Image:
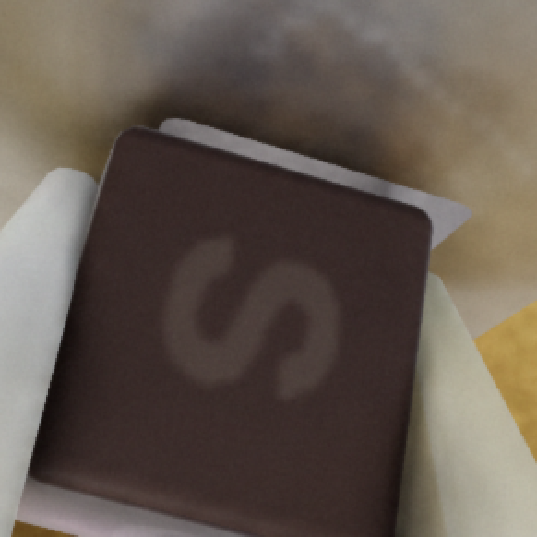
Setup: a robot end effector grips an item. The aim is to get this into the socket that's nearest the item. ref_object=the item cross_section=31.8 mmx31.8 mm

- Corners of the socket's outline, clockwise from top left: (166, 113), (479, 209), (371, 300), (114, 225)
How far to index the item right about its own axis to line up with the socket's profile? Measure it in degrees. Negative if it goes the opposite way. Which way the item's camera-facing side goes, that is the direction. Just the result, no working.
+1
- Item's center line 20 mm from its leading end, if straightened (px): (204, 407)
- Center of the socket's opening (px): (280, 218)
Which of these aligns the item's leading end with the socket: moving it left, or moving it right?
Right
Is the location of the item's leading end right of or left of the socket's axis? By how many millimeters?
3.6 mm left
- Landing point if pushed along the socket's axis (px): (251, 195)
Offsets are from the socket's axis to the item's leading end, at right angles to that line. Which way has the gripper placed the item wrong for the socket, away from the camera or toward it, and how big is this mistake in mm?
Toward the camera, 4.2 mm.
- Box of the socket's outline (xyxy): [114, 113, 479, 300]
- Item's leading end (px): (247, 214)
